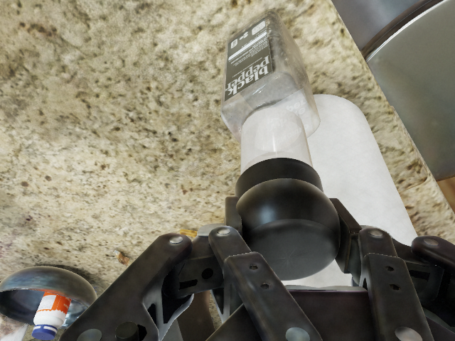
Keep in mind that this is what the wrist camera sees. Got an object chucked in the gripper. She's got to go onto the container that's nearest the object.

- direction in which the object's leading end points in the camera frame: [0.01, -0.65, 0.76]
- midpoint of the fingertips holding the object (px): (278, 211)
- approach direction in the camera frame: [0.03, -0.71, 0.71]
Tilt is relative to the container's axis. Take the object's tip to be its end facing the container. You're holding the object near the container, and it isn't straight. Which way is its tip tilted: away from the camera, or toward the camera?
away
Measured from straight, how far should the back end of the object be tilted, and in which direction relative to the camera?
3.9°, away from the camera
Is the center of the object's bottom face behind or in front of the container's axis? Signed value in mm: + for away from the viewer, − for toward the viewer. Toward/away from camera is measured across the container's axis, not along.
-0.3
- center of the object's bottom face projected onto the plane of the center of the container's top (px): (276, 177)
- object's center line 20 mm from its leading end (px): (281, 218)
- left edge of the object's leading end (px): (235, 195)
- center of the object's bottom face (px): (277, 190)
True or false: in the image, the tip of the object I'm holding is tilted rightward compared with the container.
False
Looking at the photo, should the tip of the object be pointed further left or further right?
It should be pointed further right.
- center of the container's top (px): (277, 178)
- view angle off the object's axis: 45.0°
